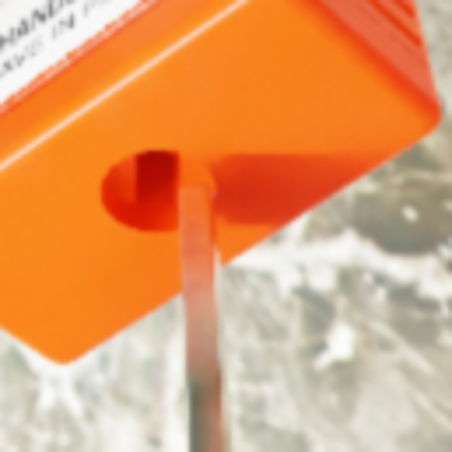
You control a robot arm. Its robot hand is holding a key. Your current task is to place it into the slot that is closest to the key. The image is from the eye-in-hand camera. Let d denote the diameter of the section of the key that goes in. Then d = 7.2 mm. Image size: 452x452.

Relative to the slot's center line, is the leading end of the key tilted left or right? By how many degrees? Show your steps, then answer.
Leading end at x=197, y=196
20 mm back along its center line: x=209, y=424
If it were straight, that would be at x=212, y=438
The difference has a component of 2.2 px left
At about 16.21 px/mm, that's 2.2 / 16.21 = 0.1 mm
Its rear end leans asin(0.1 / 20) = 0° that way
Final answer: 0°
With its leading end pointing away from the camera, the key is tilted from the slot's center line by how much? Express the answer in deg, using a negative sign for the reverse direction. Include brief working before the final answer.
If it were straight, the key would be seen about 46° from end-on
It's seen about 43° from end-on
Its rear end leans 46 - 43 = 3° towards the camera, so its leading end points away from the camera
Final answer: 3
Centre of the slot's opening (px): x=157, y=191
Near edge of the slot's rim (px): x=155, y=149
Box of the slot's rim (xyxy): [100, 150, 215, 232]
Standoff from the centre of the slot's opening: 1.1 mm
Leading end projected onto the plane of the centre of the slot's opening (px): x=196, y=185
